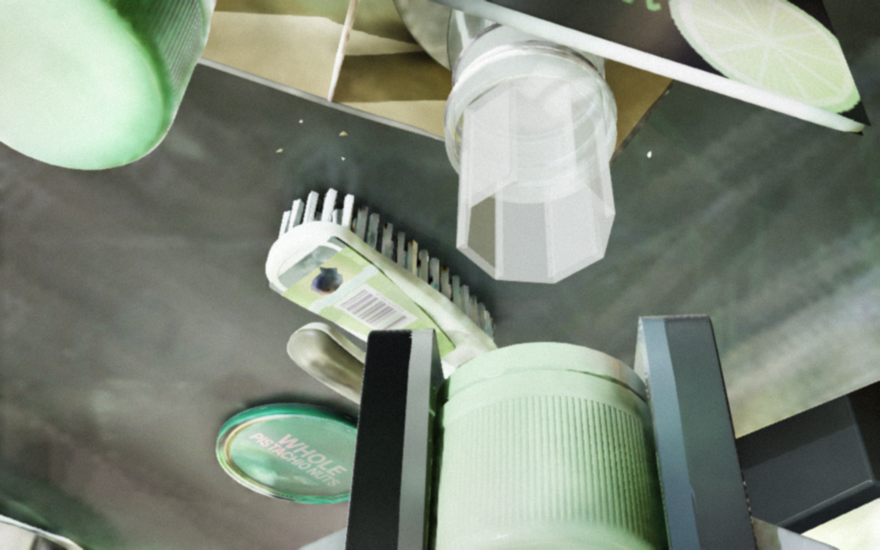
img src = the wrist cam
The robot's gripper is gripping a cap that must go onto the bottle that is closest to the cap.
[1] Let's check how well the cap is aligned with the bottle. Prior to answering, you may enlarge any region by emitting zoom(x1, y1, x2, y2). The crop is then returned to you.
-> zoom(260, 10, 800, 550)
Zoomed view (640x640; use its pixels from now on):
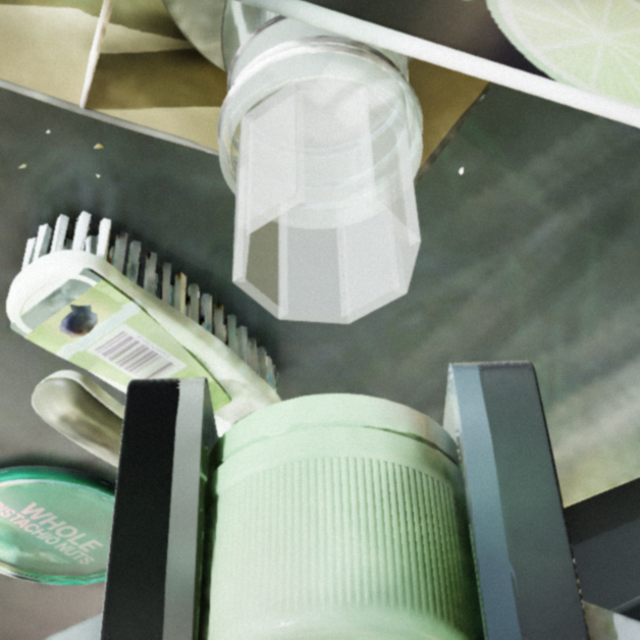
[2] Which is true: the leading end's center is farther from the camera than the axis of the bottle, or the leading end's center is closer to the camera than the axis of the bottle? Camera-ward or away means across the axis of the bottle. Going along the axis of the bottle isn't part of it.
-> Farther
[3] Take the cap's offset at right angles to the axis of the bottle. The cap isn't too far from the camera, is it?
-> Yes, it is.
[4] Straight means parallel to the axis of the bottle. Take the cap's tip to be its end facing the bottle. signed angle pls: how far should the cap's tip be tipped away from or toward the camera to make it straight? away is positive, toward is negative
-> -4.2°
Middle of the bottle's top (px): [324, 261]
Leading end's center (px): [333, 480]
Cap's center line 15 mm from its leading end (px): [340, 619]
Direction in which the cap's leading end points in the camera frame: [0.04, -0.68, 0.73]
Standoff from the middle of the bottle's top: 24 mm
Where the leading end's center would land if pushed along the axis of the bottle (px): [326, 295]
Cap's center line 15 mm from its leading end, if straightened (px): [339, 625]
